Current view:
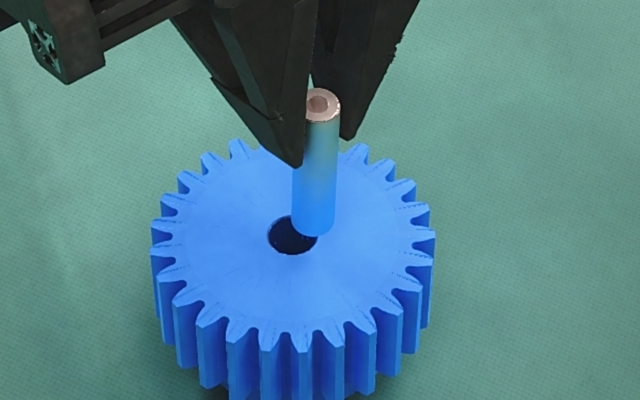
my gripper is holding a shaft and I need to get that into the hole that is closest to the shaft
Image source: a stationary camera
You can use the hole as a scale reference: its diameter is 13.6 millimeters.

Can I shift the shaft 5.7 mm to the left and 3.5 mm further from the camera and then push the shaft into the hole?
No. Tilt the shaft's upper end 3° further from the camera, pivoting on its lower end. Then make that move, and guide it straight in.
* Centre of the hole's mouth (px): (292, 235)
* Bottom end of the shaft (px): (312, 220)
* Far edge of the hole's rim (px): (292, 216)
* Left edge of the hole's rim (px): (268, 235)
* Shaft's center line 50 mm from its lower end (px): (317, 104)
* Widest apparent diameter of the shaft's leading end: 43 px
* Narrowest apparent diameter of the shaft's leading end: 35 px
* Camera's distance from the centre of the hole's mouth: 56.1 cm
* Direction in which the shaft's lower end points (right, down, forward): [-0.03, 0.60, 0.80]
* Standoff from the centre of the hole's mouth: 10.9 mm
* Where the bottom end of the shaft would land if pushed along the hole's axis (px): (312, 244)
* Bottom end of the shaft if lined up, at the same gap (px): (292, 210)
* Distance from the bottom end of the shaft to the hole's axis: 6.7 mm
